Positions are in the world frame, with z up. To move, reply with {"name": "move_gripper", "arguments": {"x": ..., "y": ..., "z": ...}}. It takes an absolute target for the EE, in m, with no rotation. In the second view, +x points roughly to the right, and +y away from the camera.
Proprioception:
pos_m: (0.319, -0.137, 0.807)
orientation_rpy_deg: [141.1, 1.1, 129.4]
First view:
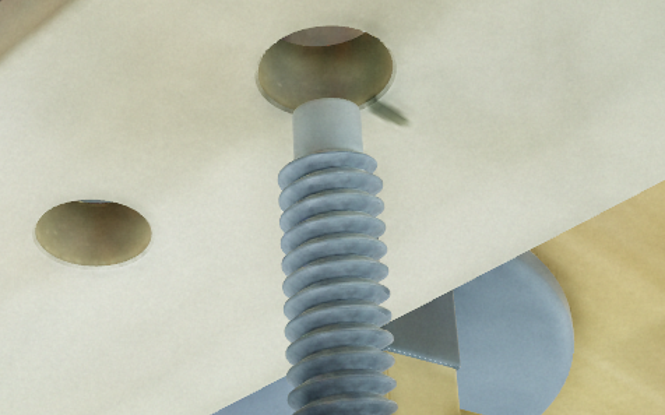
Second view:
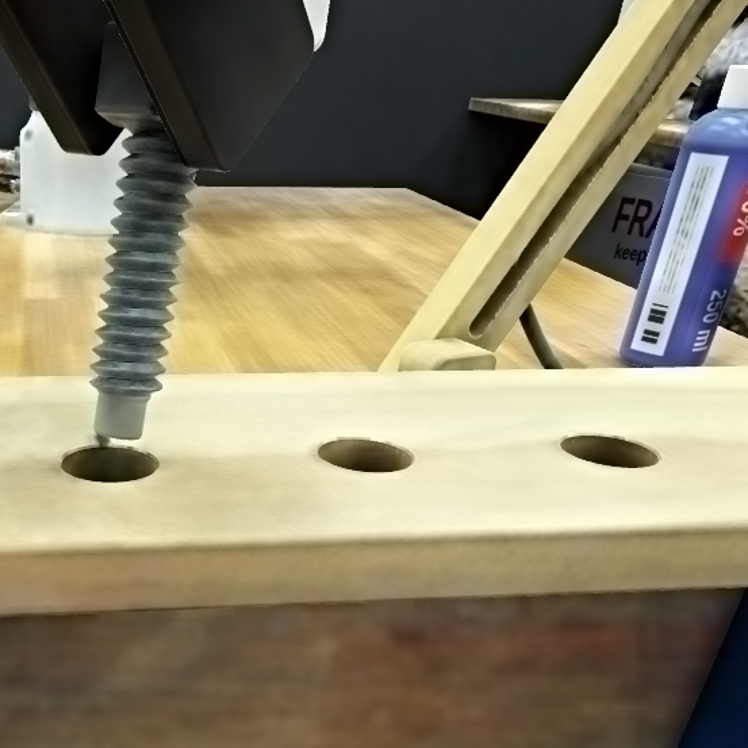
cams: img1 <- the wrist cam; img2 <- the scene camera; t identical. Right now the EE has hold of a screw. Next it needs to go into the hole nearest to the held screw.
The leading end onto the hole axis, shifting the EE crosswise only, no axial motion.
{"name": "move_gripper", "arguments": {"x": 0.318, "y": -0.138, "z": 0.807}}
